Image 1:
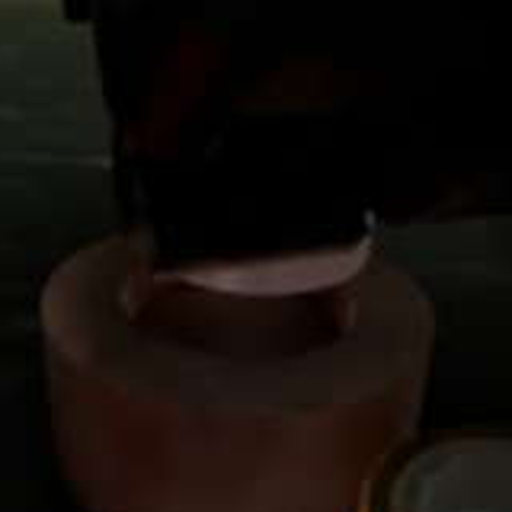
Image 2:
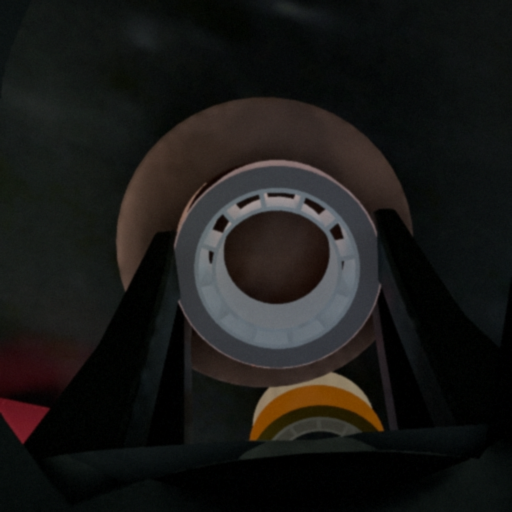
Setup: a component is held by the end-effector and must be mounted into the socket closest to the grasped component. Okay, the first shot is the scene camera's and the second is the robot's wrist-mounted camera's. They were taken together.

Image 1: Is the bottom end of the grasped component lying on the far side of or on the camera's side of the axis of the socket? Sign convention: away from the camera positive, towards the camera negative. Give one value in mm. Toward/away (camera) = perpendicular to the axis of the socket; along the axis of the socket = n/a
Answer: 3.0

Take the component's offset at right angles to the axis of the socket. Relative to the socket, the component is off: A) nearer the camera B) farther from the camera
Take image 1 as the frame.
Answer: B

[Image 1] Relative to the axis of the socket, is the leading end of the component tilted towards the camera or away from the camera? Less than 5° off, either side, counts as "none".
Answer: none

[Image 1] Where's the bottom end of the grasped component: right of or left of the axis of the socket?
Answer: Right

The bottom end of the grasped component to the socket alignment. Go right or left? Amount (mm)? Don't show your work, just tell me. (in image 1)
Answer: Left, 2.3 mm

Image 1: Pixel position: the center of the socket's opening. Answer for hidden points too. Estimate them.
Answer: [239, 294]

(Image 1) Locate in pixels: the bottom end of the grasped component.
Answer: [254, 242]

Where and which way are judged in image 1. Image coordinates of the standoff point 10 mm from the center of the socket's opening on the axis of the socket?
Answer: [242, 248]

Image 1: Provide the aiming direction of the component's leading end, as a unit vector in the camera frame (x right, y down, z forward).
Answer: [-0.12, 0.92, 0.36]

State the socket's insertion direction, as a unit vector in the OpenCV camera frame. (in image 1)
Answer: [-0.13, 0.92, 0.37]

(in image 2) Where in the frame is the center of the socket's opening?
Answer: [263, 251]

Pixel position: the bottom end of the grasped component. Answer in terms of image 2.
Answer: [276, 253]

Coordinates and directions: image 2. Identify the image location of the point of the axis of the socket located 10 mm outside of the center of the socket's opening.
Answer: [262, 261]

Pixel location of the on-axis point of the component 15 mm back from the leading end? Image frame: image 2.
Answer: [276, 268]

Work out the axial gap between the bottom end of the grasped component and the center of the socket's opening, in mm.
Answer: 10.1 mm

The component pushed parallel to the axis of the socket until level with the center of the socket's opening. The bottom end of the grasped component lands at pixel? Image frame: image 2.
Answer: [276, 244]

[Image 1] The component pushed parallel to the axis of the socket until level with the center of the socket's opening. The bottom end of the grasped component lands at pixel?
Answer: [251, 288]
